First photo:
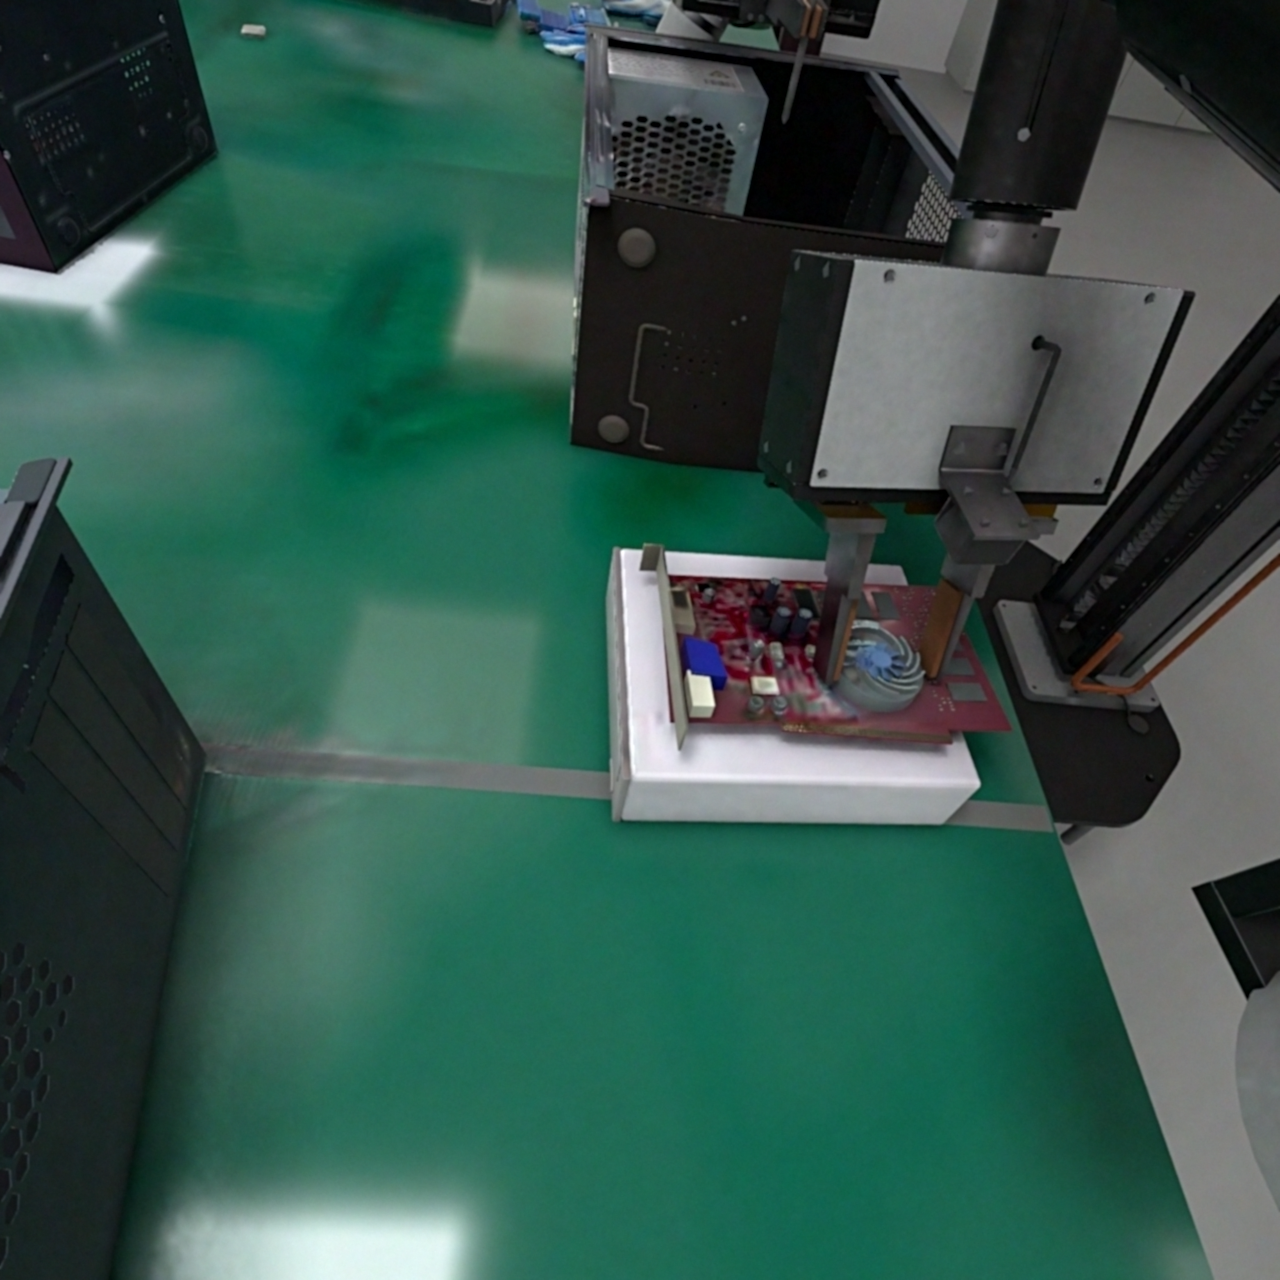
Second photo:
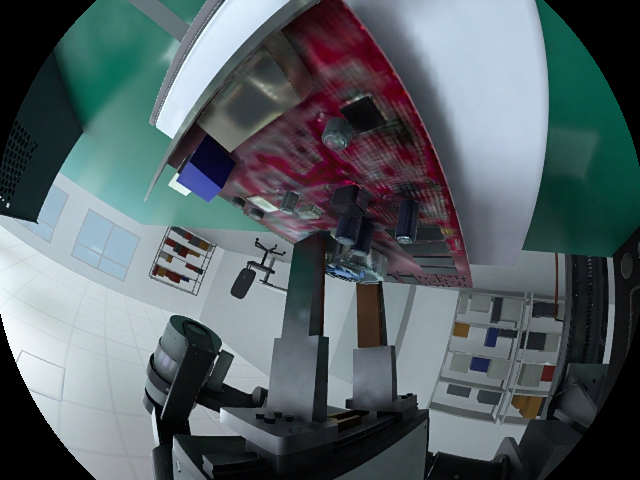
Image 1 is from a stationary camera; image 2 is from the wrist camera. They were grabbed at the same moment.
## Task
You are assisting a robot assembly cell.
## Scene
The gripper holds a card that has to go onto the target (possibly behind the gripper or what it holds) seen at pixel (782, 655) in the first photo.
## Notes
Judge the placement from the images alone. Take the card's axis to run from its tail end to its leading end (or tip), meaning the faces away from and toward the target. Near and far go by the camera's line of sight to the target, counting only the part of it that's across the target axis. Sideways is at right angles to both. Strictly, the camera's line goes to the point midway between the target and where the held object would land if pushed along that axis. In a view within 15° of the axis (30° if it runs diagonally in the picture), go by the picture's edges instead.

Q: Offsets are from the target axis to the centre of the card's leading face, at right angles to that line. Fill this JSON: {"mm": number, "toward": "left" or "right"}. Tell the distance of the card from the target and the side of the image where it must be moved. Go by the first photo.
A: {"mm": 17, "toward": "left"}

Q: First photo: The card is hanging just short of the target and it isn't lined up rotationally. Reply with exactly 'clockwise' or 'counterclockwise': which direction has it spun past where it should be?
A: counterclockwise

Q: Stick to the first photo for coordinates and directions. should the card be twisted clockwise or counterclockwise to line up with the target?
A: clockwise

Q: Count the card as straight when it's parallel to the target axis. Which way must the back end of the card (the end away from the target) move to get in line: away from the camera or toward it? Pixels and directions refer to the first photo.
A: Toward it

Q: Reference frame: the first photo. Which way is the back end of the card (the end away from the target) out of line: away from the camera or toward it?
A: Away from the camera

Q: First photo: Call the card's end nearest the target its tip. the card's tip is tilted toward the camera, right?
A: yes
